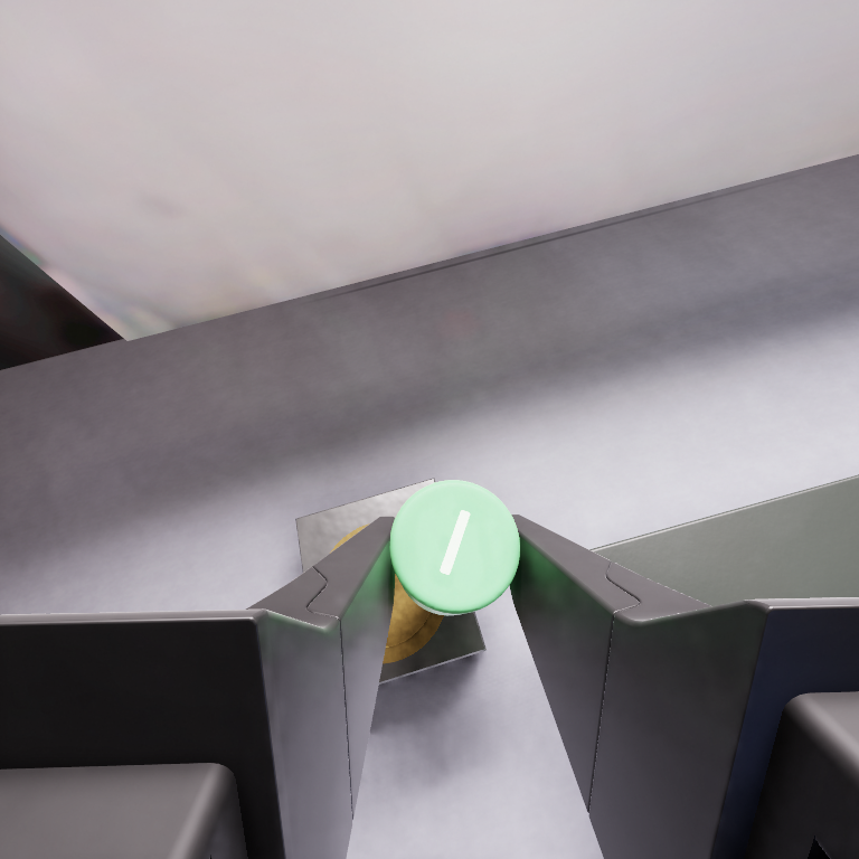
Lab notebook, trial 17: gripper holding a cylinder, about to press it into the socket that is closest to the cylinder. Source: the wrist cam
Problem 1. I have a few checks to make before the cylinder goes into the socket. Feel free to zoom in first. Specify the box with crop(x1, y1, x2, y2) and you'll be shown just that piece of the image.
crop(250, 400, 620, 770)
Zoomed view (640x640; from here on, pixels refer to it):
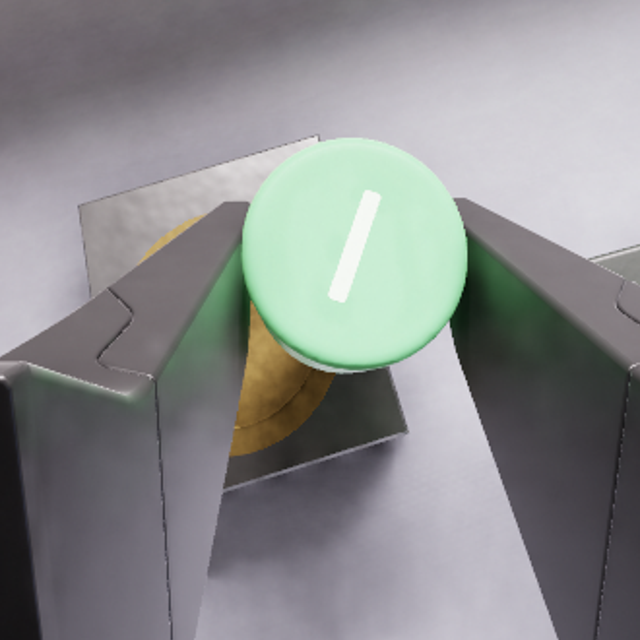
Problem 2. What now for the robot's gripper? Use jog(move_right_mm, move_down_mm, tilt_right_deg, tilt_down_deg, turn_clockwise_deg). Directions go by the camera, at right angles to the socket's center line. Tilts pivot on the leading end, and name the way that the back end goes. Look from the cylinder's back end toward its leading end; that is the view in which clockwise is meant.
jog(-20.7, 5.8, -6, -1, 0)
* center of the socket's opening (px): (228, 324)
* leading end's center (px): (342, 275)
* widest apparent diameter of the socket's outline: 200 px
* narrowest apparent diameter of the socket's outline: 181 px
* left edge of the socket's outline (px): (137, 325)
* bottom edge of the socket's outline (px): (223, 429)
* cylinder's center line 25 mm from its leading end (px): (353, 249)
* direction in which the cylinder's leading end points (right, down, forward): [-0.02, 0.42, 0.91]
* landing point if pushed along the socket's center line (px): (345, 289)
